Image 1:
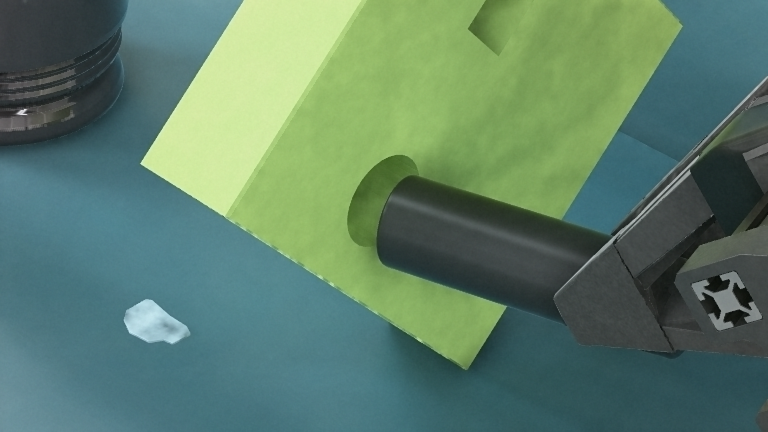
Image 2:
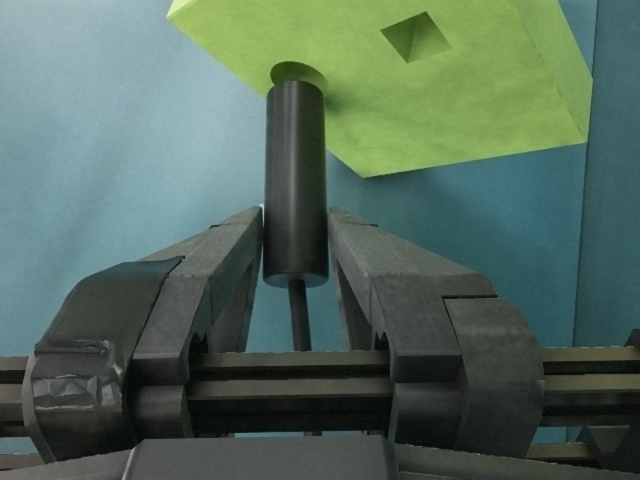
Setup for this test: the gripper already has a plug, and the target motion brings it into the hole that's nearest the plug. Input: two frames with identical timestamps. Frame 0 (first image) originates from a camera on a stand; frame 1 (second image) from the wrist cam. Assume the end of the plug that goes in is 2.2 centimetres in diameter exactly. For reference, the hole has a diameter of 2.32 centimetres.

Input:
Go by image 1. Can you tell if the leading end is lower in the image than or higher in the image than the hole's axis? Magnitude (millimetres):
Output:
2 mm lower
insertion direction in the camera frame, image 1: [-0.71, -0.42, 0.57]
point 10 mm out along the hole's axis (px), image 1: (414, 219)
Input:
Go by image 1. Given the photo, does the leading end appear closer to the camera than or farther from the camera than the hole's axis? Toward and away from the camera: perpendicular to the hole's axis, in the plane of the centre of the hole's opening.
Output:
farther
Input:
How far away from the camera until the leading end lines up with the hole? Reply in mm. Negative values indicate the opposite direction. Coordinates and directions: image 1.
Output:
-1
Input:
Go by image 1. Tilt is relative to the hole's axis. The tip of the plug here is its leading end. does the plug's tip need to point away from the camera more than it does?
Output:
yes
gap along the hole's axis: 5 mm
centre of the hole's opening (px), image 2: (299, 82)
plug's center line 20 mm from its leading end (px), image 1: (476, 244)
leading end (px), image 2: (295, 97)
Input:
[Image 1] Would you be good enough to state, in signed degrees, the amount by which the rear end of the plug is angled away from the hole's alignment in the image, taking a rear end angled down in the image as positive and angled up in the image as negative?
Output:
-12°
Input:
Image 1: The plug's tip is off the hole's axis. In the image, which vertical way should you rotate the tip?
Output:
Up
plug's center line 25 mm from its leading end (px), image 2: (295, 155)
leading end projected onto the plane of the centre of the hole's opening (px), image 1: (382, 210)
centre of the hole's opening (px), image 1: (383, 201)
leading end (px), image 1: (398, 220)
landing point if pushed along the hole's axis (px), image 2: (298, 86)
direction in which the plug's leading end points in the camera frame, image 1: [-0.87, -0.28, 0.41]
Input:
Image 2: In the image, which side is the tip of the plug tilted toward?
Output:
Left
